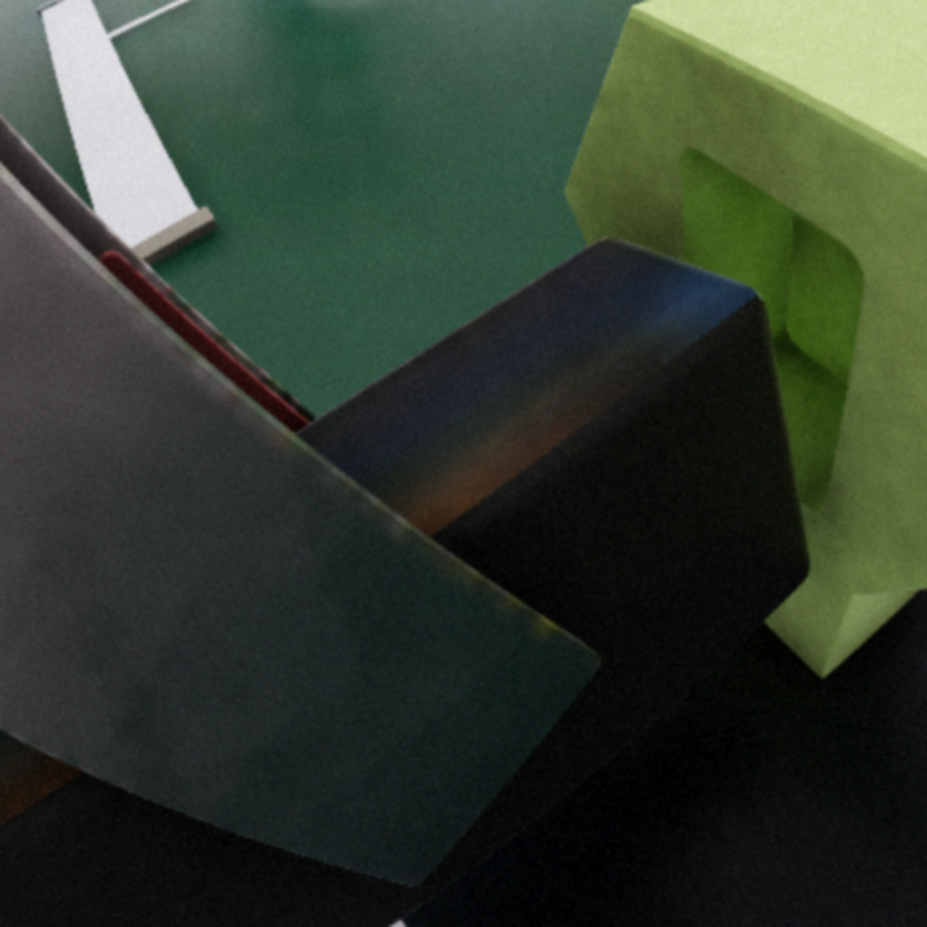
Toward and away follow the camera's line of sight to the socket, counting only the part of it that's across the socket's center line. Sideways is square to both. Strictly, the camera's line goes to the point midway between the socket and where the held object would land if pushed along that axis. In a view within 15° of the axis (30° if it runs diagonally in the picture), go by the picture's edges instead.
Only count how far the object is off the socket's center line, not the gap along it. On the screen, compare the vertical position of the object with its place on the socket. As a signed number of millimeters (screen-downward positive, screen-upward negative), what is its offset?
+3.2 mm
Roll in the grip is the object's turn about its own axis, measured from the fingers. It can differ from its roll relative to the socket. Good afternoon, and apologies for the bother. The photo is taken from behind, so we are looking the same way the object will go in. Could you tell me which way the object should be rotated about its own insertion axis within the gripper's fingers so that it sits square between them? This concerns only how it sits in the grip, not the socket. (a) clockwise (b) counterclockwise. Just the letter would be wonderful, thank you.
b
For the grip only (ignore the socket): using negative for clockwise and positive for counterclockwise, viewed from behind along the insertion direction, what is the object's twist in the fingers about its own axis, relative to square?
-8°
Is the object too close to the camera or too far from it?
Too far
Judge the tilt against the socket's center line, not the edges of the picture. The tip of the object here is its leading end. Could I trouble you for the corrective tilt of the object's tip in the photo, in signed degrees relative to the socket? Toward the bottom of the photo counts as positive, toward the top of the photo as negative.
+4°
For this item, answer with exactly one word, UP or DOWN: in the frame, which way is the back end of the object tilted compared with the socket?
DOWN
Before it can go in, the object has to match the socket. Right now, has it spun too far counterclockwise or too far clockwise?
counterclockwise
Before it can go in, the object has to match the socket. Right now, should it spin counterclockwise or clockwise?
clockwise
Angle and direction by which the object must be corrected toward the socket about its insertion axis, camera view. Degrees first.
15° clockwise
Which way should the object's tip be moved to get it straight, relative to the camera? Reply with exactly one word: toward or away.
toward
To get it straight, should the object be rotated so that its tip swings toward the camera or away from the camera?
Toward the camera
